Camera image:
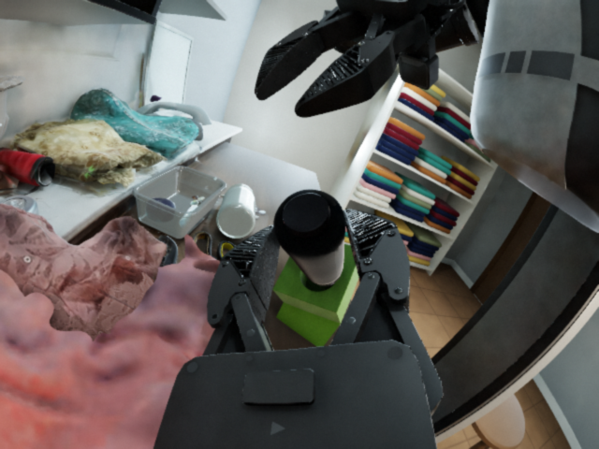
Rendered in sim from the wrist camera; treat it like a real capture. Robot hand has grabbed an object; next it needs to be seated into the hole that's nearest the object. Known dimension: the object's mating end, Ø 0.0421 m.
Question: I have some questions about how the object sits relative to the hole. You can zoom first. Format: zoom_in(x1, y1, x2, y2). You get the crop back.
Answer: zoom_in(240, 160, 410, 330)
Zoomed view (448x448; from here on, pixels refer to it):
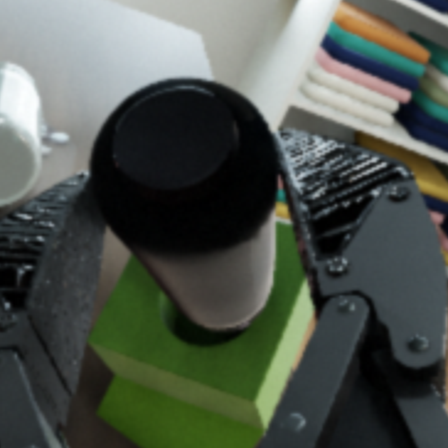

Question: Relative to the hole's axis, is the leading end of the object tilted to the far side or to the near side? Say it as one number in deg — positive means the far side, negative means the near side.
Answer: 11

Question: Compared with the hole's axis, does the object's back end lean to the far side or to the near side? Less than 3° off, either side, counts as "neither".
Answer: near side

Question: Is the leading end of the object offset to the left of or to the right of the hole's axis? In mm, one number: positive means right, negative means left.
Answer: 6.8

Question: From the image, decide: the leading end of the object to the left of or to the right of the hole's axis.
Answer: right

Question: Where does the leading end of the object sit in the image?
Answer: (223, 288)

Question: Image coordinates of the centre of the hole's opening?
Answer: (209, 298)

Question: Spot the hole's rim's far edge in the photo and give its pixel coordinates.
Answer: (194, 256)

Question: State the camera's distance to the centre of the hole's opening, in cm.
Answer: 29.1 cm

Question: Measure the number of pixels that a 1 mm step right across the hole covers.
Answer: 2.4

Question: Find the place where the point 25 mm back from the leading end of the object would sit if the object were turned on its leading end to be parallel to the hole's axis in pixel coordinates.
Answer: (213, 259)

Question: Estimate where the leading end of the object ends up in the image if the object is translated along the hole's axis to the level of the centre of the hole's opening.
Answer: (225, 294)
